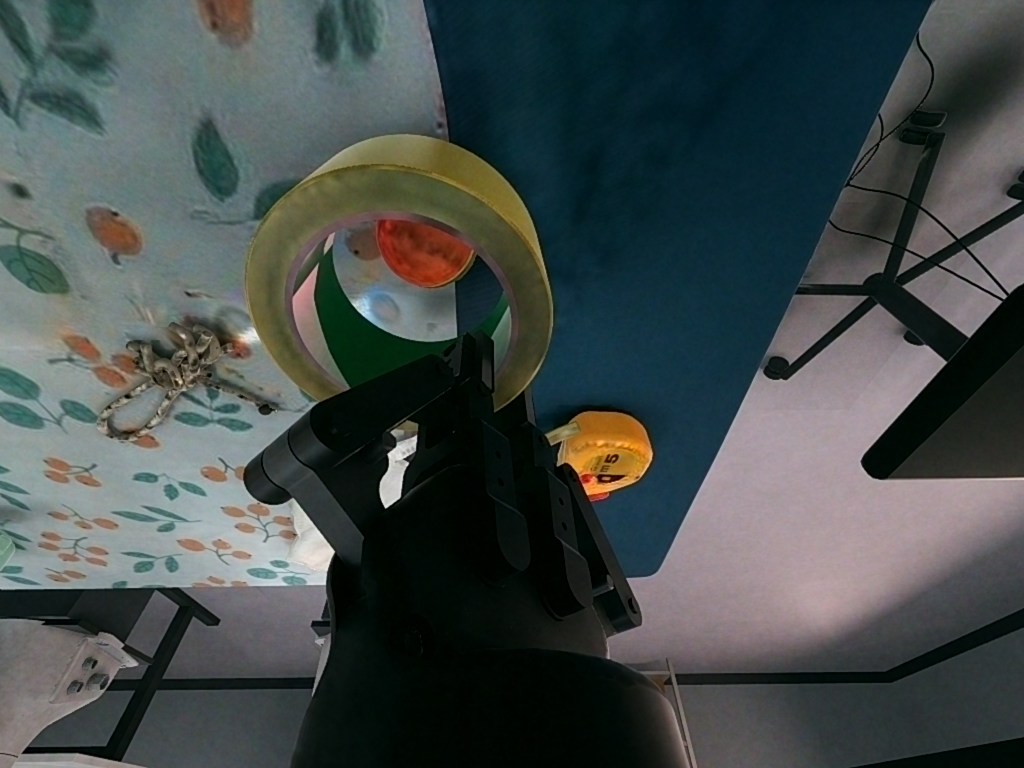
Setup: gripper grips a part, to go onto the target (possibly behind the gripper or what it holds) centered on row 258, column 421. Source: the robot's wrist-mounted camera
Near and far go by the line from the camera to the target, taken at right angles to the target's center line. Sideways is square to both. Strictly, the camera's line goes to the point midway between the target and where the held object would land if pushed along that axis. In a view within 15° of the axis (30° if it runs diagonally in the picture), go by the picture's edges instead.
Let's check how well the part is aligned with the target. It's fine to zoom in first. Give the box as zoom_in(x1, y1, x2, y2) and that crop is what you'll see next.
zoom_in(220, 90, 590, 460)
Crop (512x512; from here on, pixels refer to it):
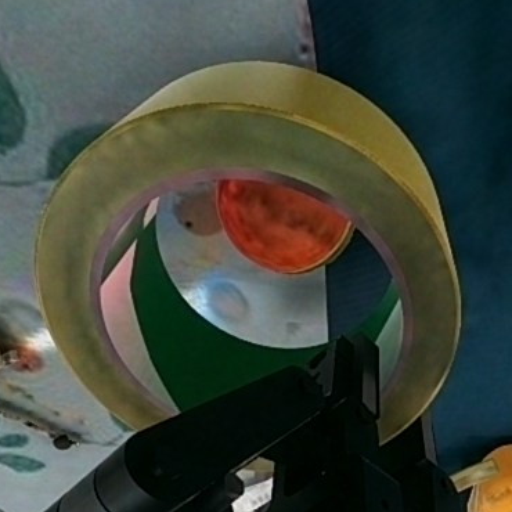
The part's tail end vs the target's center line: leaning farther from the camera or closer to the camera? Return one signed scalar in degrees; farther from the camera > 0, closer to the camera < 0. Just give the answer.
-4
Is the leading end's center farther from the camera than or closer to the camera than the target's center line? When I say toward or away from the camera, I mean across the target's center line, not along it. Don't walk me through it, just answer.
Farther
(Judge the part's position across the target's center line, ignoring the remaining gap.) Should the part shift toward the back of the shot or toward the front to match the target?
Toward the front
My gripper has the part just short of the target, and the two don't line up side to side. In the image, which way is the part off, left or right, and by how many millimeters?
Right, 1.6 mm
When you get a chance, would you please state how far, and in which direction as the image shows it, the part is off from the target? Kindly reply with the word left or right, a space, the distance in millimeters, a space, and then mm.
right 1.6 mm
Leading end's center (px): (279, 249)
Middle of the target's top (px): (278, 233)
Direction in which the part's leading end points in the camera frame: [-0.04, -0.63, 0.78]
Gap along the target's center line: 6.3 mm
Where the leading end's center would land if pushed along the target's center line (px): (281, 239)
